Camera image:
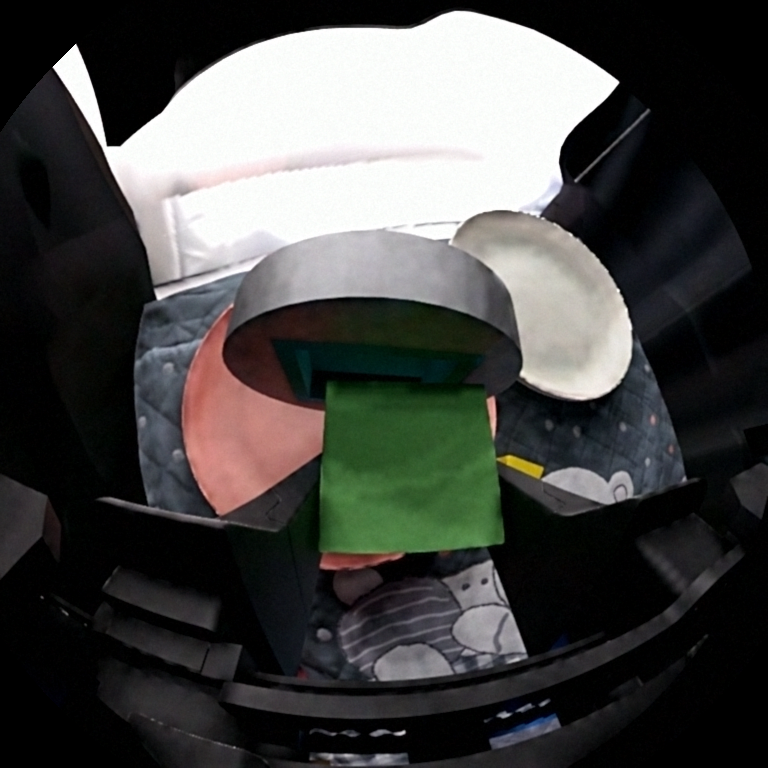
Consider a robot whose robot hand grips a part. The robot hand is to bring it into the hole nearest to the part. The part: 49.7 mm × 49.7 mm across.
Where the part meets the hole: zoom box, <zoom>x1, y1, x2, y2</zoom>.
<zoom>260, 230, 630, 600</zoom>
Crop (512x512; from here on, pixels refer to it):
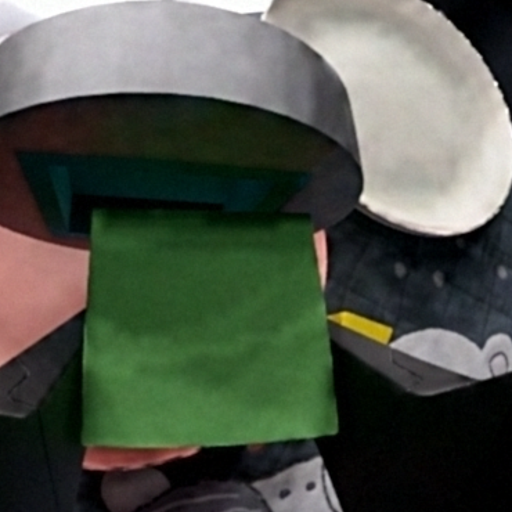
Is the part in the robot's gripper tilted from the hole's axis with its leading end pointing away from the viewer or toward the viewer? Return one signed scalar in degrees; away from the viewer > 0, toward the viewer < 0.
+9.5
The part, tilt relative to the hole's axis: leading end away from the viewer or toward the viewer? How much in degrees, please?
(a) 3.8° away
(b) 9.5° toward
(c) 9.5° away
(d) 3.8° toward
c
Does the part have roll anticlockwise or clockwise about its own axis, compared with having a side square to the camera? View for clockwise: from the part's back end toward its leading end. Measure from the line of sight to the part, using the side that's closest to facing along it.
clockwise
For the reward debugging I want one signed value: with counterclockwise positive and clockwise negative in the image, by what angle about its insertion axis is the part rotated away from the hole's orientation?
3.5°
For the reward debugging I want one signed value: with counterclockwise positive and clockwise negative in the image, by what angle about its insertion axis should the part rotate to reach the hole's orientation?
-3.5°
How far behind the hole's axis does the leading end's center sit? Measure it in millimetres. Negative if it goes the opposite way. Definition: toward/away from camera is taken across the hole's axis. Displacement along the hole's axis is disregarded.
+4.6
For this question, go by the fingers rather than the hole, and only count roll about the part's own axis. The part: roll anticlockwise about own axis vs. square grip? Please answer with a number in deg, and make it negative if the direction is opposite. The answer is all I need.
-0.4
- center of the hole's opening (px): [154, 211]
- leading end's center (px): [192, 253]
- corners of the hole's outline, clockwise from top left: [47, 165], [278, 182], [223, 241], [68, 232]
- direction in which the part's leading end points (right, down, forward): [-0.02, -0.88, 0.48]
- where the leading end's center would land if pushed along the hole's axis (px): [192, 217]
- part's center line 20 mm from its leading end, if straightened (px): [191, 327]
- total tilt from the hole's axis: 9.7°
